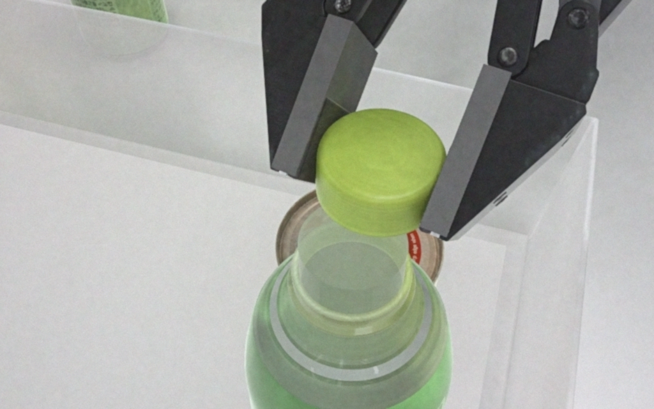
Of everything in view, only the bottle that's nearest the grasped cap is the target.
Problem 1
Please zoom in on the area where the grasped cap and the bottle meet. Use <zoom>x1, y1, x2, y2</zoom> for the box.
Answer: <zoom>280, 70, 540, 330</zoom>
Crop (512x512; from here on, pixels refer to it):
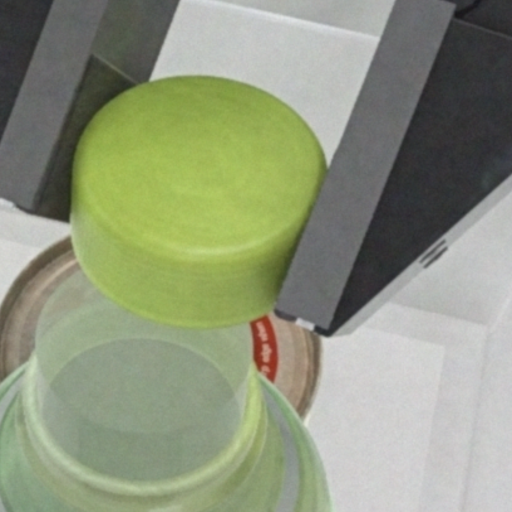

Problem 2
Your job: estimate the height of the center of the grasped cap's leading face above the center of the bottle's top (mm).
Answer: 4.6 mm

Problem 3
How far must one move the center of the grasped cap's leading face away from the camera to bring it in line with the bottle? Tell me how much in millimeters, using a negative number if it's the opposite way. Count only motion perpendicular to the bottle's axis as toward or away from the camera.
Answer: -13.5

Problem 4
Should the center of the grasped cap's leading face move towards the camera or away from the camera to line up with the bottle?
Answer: Towards

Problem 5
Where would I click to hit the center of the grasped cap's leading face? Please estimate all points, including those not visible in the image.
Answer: (194, 228)

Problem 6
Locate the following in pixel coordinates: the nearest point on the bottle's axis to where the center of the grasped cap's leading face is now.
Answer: (144, 315)

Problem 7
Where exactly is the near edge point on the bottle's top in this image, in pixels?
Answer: (135, 433)

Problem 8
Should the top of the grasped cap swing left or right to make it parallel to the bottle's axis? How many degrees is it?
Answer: Left, 1°

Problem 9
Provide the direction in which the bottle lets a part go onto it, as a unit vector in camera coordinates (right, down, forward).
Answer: [0.00, 0.62, 0.78]

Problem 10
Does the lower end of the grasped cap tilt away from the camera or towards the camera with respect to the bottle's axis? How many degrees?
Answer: 0°

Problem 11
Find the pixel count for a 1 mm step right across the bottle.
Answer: 8.5

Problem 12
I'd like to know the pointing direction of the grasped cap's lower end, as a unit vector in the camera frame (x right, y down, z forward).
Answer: [-0.01, 0.62, 0.79]

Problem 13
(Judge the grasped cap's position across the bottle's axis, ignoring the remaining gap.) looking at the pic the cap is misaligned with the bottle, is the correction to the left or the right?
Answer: to the left

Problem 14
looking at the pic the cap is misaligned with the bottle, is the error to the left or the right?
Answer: to the right

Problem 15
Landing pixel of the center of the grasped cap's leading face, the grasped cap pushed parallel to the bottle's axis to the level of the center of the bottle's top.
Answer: (192, 252)

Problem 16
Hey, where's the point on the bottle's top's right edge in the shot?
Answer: (253, 346)

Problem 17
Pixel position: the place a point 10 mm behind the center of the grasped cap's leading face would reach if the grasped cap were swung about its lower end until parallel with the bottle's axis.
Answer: (199, 172)
